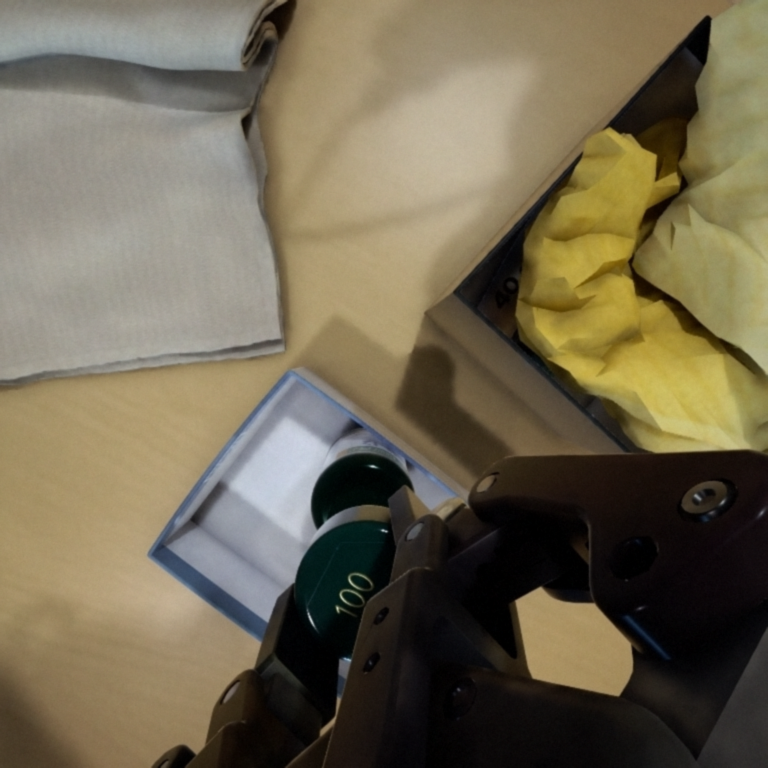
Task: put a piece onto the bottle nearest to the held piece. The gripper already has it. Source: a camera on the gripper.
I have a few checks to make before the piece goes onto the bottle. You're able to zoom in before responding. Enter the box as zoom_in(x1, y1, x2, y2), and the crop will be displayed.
zoom_in(250, 410, 510, 670)
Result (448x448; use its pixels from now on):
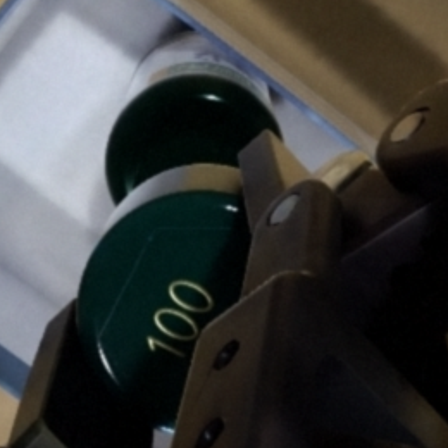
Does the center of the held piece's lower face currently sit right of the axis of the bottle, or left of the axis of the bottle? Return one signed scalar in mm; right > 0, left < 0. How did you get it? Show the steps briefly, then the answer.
Leading end at [206, 273], bottle at [194, 198]
Gap along the axis ≈ 58.3 mm
Pushed straight on, it lands at [206, 168]
Its miss has a component of 11.1 px right
Scale that way ≈ 4.06 px/mm
Offset = 11.1 / 4.06 = 2.7 mm
Final answer: 2.7
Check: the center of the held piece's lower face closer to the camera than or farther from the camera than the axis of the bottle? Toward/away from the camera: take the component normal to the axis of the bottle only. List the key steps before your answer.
Leading end at [206, 273], bottle at [194, 198]
Gap along the axis ≈ 58.3 mm
Pushed straight on, it lands at [206, 168]
Its miss has a component of 30.5 px closer to the camera
Scale that way ≈ 3.98 px/mm
Offset = 30.5 / 3.98 = 7.7 mm
Final answer: closer
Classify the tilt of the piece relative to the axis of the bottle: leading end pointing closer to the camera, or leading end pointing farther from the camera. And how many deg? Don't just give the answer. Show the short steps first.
Leading end at [206, 273]
10 mm back along its center line: [203, 298]
If it were straight, that would be at [206, 300]
The difference has a component of 1.8 px closer to the camera
At about 5.87 px/mm, that's 1.8 / 5.87 = 0.3 mm
Its back end leans asin(0.3 / 10) = 2° that way, so its leading end points farther from the camera
Final answer: farther, 2 degrees
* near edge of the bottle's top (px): [195, 135]
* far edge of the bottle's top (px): [193, 260]
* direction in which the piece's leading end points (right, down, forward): [0.02, -0.04, 1.00]
